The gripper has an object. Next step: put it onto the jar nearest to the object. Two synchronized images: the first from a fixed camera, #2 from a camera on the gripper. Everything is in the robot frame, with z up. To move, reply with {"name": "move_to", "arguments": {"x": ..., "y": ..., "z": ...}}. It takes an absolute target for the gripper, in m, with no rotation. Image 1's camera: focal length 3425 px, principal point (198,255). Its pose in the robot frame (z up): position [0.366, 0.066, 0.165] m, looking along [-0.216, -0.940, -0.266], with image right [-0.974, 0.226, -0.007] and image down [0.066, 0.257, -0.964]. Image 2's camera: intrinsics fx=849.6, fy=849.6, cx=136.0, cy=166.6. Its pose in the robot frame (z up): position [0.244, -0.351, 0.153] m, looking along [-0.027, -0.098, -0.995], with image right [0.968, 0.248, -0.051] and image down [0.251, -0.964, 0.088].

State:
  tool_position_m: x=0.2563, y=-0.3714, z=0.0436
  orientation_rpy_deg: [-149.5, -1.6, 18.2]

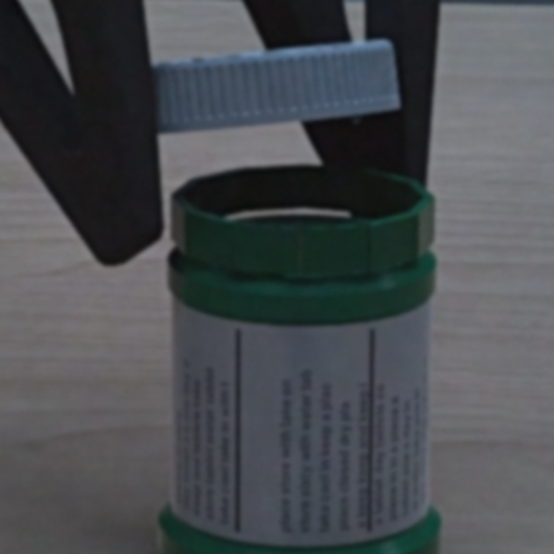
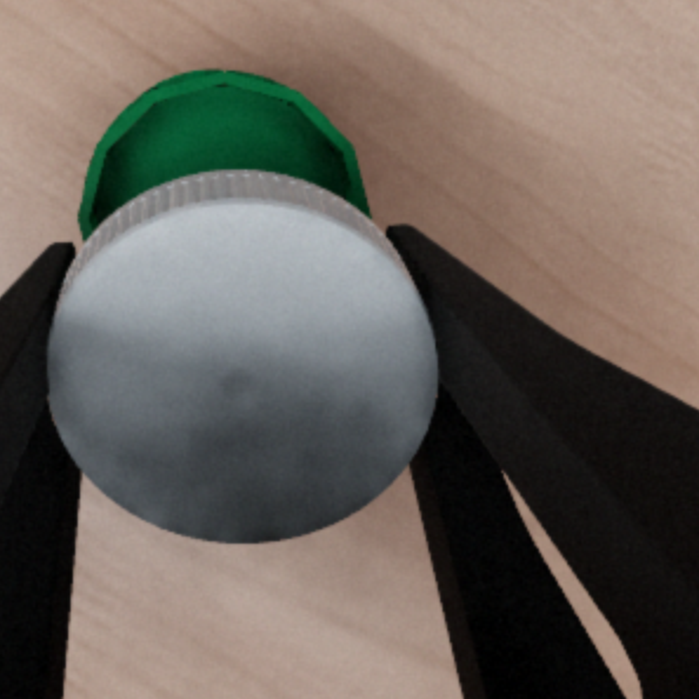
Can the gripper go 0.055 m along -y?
{"name": "move_to", "arguments": {"x": 0.2563, "y": -0.4264, "z": 0.0436}}
